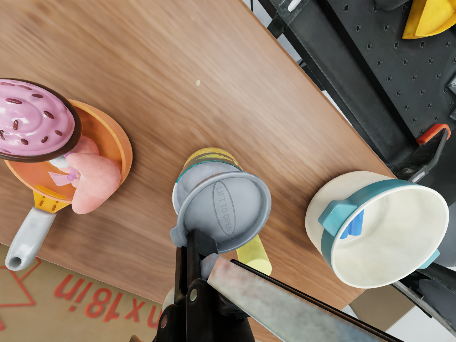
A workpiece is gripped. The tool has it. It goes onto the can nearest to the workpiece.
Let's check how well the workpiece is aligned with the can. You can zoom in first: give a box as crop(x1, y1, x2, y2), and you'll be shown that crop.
crop(100, 100, 290, 290)
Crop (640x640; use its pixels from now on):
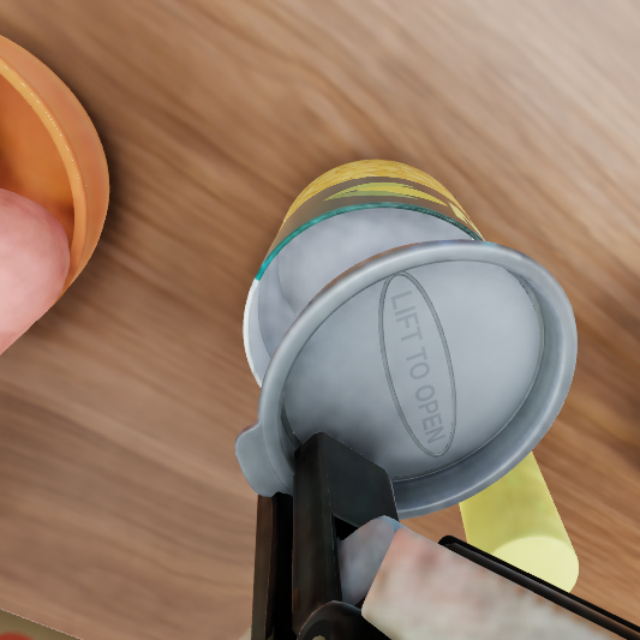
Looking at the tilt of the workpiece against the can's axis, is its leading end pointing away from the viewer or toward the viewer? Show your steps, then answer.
Leading end at (419, 369)
10 mm back along its center line: (435, 399)
If it were straight, that would be at (424, 396)
The difference has a component of 4.7 px away from the viewer
At about 4.37 px/mm, that's 4.7 / 4.37 = 1.1 mm
Its rear end leans asin(1.1 / 10) = 6° that way, so its leading end points toward the viewer
=> toward
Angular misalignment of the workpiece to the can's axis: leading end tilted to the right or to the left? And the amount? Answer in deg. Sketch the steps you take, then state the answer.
Leading end at (419, 369)
10 mm back along its center line: (435, 399)
If it were straight, that would be at (424, 396)
The difference has a component of 10.3 px to the right
At about 5.12 px/mm, that's 10.3 / 5.12 = 2.0 mm
Its rear end leans asin(2.0 / 10) = 12° that way, so its leading end points to the left
=> 12° left
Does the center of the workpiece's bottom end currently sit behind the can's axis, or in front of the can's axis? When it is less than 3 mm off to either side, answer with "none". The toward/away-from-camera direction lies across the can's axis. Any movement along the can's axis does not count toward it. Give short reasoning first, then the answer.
Leading end at (419, 369), can at (383, 333)
Gap along the axis ≈ 16.4 mm
Pushed straight on, it lands at (413, 332)
Its miss has a component of 3.5 px away from the viewer
Scale that way ≈ 3.74 px/mm
Offset = 3.5 / 3.74 = 0.9 mm
=> none
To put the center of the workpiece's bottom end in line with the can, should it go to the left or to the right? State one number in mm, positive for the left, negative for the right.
7.1
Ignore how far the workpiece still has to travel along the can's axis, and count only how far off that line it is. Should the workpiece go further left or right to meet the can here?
left
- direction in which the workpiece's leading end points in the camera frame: [-0.32, -0.38, 0.87]
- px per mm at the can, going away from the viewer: 3.8
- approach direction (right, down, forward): [-0.12, -0.31, 0.94]
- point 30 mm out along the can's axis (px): (388, 409)
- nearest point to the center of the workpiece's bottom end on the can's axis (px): (385, 370)
